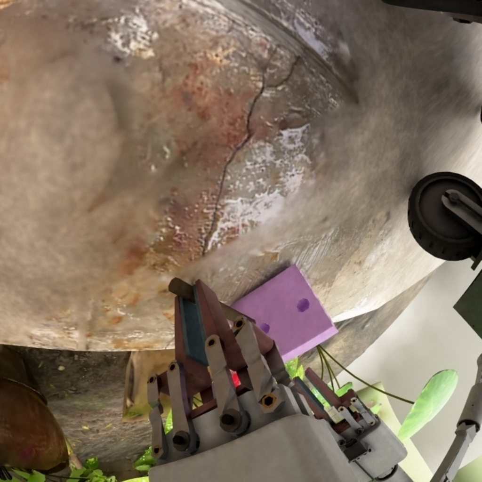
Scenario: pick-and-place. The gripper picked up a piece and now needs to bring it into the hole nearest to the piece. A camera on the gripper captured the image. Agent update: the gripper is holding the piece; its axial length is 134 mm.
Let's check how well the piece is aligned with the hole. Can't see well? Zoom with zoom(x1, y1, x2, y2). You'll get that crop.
zoom(210, 280, 310, 380)
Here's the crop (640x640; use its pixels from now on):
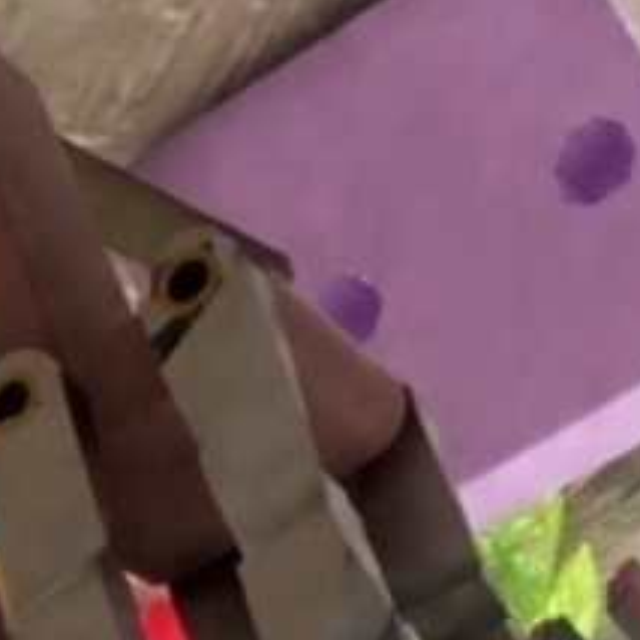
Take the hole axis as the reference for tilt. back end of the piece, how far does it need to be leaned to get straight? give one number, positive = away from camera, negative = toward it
+4°
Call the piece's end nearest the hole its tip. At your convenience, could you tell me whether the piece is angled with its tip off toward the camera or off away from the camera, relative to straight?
Away
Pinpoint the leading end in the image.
[264, 281]
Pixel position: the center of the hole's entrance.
[341, 315]
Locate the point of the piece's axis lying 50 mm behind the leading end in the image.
[130, 216]
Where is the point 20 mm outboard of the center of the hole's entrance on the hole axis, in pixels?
[296, 294]
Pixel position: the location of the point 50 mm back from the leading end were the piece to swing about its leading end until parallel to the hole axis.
[112, 207]
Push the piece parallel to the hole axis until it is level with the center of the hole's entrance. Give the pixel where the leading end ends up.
[341, 317]
